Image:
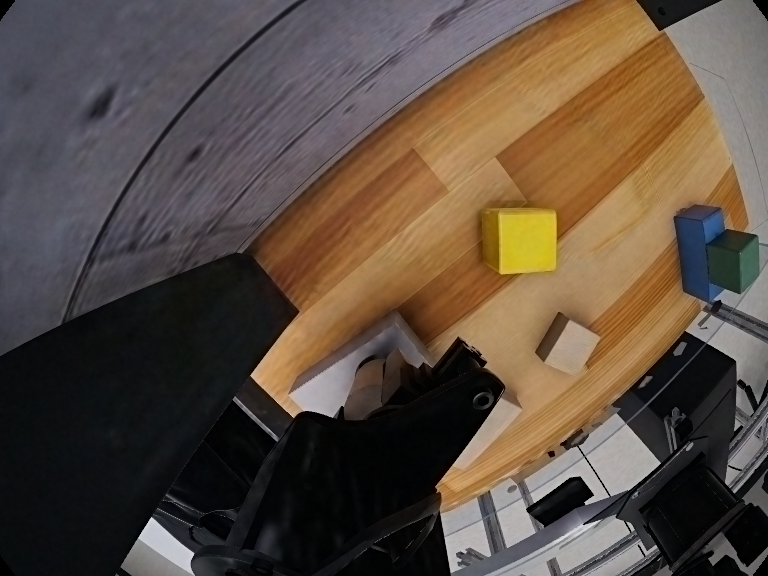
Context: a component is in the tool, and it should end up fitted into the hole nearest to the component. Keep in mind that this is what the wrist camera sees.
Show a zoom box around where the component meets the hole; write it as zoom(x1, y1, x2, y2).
zoom(310, 320, 420, 430)
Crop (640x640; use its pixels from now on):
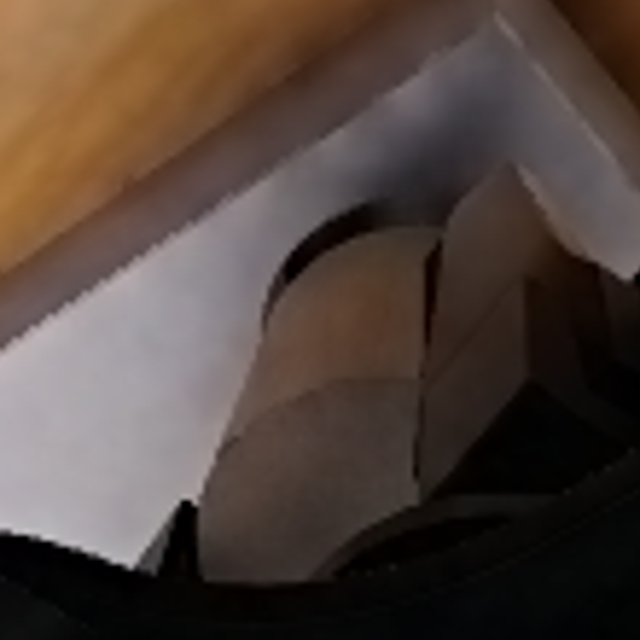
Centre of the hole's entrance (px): (427, 341)
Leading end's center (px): (425, 379)
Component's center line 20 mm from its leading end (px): (405, 488)
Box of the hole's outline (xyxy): [260, 194, 594, 476]
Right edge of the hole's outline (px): (594, 348)
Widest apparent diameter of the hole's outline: 334 px
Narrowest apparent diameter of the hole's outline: 281 px
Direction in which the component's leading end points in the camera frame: [0.07, -0.14, 0.99]
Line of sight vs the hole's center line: 31°
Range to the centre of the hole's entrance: 17.1 cm
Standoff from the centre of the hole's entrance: 5.7 mm
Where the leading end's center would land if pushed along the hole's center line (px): (426, 345)

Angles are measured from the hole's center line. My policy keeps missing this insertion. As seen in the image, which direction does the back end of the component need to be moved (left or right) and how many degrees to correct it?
Right, 3 degrees

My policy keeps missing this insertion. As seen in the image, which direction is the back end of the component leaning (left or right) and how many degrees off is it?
Left, 3 degrees

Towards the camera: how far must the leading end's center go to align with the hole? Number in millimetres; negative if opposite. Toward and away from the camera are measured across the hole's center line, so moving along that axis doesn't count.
0.4

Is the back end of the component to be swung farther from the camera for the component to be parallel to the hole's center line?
Yes
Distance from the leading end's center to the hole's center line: 0.4 mm
